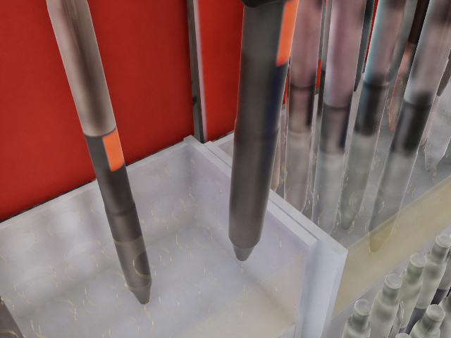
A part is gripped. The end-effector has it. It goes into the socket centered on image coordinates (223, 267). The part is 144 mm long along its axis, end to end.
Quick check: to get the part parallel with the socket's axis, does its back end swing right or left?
left
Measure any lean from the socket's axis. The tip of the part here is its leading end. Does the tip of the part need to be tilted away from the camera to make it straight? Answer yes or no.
no
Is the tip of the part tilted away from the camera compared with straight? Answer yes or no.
yes
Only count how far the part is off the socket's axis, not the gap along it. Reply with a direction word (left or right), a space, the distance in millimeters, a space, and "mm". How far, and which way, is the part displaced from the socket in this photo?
right 6 mm
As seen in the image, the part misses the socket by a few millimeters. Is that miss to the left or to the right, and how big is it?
To the right, 6 mm
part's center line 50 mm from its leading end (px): (254, 148)
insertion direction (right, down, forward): [0.01, 0.75, 0.66]
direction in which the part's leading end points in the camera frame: [-0.04, 0.69, 0.72]
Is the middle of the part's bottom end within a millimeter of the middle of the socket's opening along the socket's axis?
no
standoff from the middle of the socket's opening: 3 mm
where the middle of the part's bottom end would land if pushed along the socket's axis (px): (241, 264)
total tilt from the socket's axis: 5°
